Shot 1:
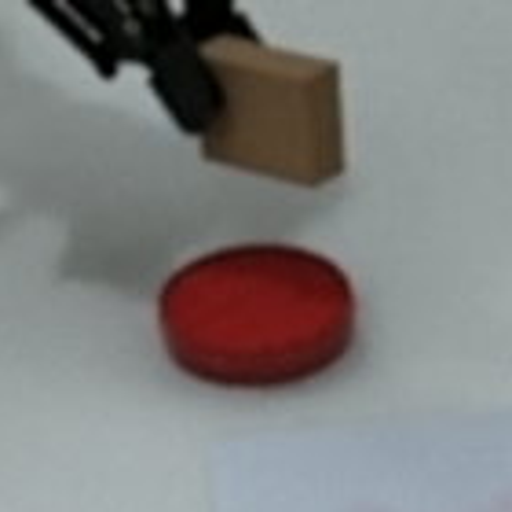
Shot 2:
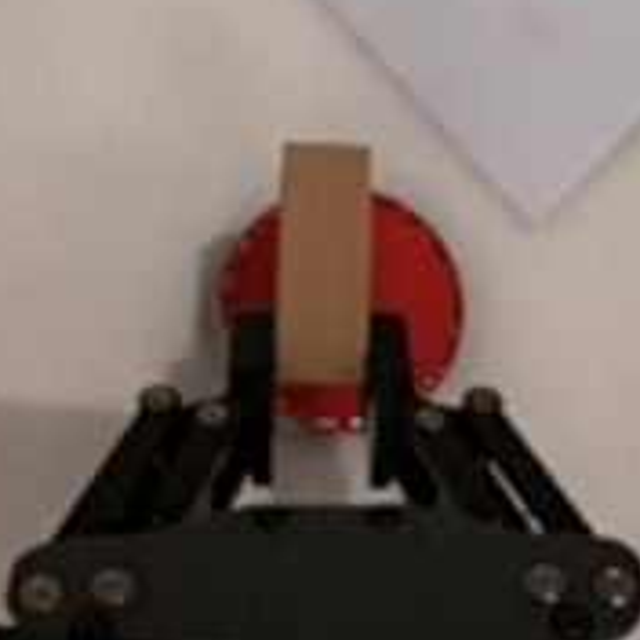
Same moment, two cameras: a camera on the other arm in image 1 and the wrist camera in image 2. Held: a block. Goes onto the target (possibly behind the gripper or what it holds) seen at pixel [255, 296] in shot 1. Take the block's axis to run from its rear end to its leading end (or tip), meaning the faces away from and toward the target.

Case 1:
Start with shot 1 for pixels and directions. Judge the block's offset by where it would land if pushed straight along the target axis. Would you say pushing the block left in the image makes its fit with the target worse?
No
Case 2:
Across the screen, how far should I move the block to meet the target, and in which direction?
10 mm to the left
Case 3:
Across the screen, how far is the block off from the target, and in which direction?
10 mm to the right
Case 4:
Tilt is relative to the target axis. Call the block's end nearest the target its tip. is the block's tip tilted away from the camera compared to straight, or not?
no
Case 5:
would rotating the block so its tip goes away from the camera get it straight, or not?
yes
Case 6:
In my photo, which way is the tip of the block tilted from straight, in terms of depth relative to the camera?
Toward the camera
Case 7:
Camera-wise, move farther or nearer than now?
Nearer
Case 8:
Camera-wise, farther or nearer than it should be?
Farther
